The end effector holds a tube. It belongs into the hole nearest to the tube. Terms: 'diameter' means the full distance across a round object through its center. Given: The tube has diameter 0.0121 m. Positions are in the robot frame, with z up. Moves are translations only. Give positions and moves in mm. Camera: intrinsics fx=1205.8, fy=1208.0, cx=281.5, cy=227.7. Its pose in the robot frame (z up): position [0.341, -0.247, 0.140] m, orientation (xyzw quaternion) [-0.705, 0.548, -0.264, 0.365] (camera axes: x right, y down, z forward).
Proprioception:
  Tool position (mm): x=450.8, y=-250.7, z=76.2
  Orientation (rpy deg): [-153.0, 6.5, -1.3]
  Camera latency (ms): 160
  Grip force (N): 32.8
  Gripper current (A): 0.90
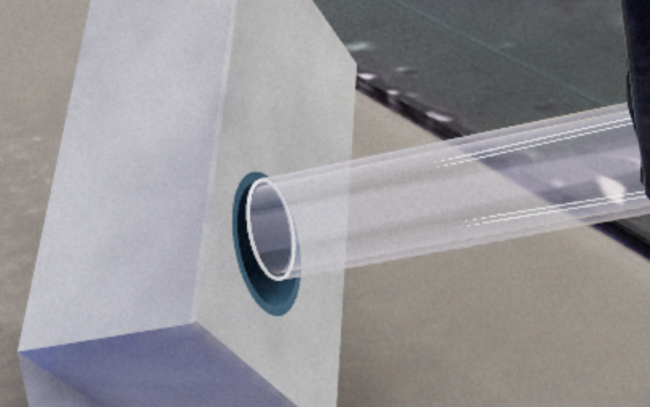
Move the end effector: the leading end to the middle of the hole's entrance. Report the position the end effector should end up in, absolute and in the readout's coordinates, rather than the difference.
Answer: x=453.8, y=-249.5, z=71.8
